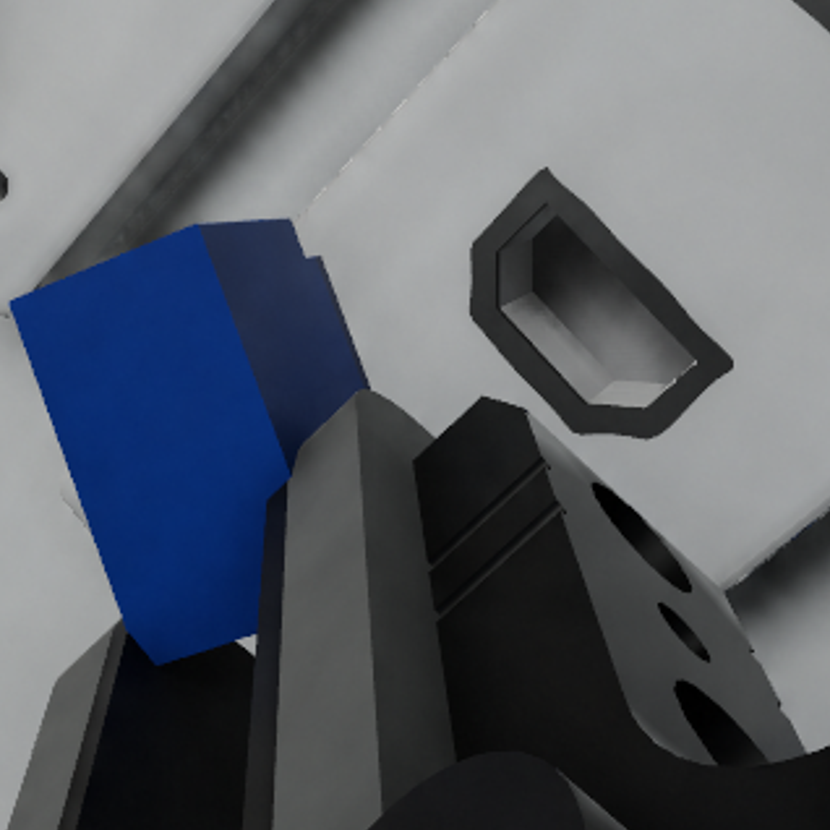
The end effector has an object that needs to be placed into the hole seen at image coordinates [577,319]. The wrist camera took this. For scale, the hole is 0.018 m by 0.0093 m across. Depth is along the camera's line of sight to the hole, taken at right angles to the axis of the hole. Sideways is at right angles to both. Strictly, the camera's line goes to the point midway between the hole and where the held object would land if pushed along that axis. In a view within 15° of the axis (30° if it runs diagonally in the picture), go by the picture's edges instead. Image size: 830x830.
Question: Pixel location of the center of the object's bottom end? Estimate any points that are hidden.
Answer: [312, 385]
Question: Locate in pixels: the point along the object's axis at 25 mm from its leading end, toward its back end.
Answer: [174, 447]
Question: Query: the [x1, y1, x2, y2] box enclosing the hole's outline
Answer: [500, 213, 688, 410]
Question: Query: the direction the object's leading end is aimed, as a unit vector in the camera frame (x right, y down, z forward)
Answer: [0.28, -0.04, 0.96]
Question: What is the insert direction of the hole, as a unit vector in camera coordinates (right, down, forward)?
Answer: [0.41, -0.12, 0.90]
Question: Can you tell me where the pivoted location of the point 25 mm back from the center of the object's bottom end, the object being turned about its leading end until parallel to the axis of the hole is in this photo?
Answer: [114, 479]
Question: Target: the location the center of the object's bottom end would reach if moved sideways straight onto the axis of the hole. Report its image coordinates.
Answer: [454, 395]
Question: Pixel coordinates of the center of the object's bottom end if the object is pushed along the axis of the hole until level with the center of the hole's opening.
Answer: [463, 314]
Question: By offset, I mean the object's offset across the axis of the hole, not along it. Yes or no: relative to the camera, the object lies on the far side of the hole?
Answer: Yes
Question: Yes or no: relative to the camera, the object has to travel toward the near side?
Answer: Yes
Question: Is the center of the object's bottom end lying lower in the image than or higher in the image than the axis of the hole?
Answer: higher
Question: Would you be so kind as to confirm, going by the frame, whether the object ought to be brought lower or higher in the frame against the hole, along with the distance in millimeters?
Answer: Lower, 5 mm
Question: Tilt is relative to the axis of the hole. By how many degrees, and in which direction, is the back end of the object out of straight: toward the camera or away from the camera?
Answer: 9°, toward the camera
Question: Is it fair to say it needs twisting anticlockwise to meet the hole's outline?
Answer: Yes
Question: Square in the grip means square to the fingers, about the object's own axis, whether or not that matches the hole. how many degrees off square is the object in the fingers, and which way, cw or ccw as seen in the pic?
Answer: 23° cw
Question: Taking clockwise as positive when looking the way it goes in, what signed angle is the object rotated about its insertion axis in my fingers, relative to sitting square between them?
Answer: 23°
